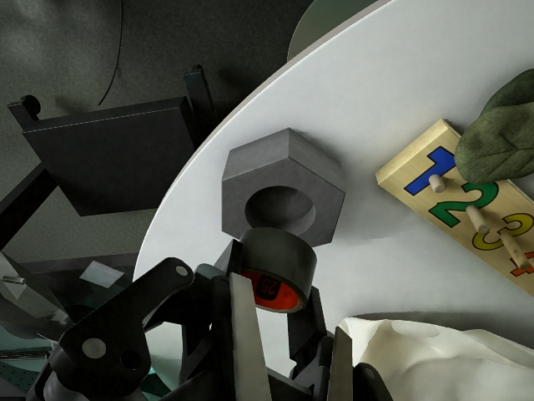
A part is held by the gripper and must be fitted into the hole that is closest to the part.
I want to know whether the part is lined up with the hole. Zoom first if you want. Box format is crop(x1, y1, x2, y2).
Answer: crop(160, 140, 360, 340)
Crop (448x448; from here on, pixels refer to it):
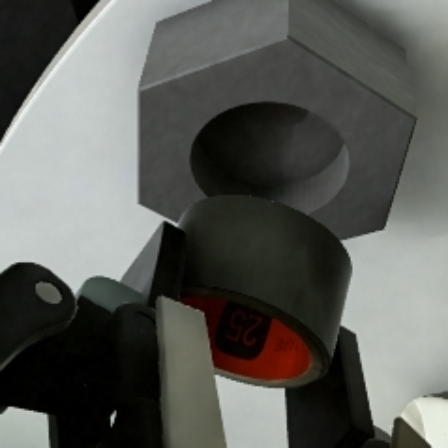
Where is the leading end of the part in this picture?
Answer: (263, 250)
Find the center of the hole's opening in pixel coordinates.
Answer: (268, 164)
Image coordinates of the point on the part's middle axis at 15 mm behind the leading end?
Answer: (247, 300)
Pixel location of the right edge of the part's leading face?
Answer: (352, 273)
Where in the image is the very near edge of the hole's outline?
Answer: (272, 101)
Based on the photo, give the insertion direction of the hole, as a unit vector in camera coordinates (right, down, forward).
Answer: [0.06, -0.64, 0.77]
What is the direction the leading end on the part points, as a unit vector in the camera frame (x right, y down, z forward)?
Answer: [0.29, -0.72, 0.63]
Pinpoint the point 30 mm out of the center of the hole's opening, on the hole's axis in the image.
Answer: (264, 240)
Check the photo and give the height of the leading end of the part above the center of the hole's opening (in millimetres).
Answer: 35.9 mm
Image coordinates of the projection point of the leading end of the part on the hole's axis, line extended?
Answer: (263, 257)
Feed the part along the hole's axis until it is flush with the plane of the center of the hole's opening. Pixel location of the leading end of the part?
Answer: (268, 158)
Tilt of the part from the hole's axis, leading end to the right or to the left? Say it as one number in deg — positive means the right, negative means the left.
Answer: +13.1
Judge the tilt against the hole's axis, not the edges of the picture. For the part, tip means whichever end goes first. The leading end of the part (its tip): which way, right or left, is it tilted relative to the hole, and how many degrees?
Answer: Right, 13.1°
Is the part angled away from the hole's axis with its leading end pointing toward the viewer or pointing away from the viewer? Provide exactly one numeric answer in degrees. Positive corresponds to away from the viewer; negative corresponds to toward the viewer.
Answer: -9.3
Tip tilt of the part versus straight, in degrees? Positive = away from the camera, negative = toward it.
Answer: -9.3°
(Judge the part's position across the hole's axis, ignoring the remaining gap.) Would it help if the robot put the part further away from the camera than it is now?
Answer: Yes
